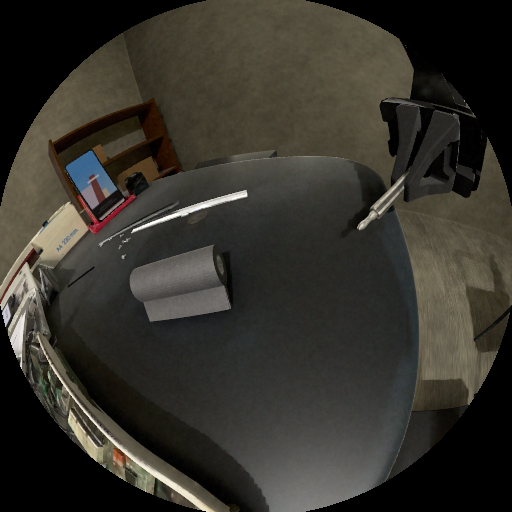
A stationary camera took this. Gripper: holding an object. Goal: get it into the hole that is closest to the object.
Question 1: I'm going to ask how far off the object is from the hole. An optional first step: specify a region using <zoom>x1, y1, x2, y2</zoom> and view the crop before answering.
<zoom>200, 120, 460, 380</zoom>
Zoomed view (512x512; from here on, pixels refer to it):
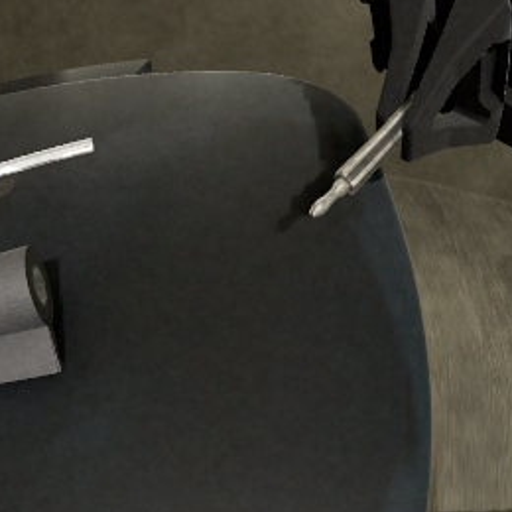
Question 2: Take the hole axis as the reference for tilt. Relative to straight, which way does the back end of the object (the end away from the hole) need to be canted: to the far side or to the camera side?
Camera side
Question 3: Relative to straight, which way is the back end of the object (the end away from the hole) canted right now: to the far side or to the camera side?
Far side
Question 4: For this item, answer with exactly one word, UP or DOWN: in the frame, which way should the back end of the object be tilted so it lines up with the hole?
DOWN
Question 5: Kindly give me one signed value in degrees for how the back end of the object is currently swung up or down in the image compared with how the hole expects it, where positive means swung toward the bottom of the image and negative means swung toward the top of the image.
-23°
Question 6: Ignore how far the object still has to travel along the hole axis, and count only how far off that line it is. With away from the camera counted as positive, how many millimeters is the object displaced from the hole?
-3 mm
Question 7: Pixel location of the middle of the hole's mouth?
(40, 285)
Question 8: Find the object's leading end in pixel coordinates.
(311, 215)
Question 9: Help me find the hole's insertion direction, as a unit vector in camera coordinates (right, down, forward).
[-0.97, 0.24, 0.06]
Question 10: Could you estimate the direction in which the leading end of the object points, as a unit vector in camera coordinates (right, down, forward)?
[-0.79, 0.61, -0.05]
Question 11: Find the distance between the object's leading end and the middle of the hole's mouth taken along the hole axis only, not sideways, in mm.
65
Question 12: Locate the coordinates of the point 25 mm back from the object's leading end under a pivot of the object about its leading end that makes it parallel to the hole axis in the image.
(384, 197)
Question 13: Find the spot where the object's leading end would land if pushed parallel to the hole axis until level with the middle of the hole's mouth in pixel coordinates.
(36, 285)
